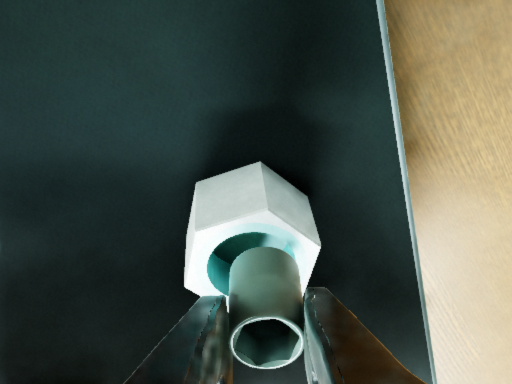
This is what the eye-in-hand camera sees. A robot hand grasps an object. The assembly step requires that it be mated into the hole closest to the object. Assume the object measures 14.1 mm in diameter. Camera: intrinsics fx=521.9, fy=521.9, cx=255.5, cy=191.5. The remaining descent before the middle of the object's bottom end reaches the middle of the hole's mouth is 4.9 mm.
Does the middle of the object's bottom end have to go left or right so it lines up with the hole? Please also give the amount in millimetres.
Left, 2.5 mm
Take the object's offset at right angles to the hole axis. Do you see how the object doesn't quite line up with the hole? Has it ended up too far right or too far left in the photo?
It's ended up too far right.
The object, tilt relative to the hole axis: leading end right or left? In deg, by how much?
Right, 4°
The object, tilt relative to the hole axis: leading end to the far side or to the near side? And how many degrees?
Far side, 3°
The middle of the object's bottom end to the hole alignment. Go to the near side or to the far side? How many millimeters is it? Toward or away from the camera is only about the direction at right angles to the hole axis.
Far side, 2.6 mm
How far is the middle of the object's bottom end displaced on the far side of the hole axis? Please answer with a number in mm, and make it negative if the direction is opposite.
-2.6
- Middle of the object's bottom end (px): [264, 272]
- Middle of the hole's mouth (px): [251, 267]
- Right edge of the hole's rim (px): [296, 262]
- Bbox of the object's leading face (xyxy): [229, 244, 299, 299]
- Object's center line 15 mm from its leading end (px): [266, 326]
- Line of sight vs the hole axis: 42°
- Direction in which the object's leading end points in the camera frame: [-0.01, -0.51, 0.86]
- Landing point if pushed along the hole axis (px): [262, 257]
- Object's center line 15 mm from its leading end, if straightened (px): [272, 329]
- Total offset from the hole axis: 3.6 mm
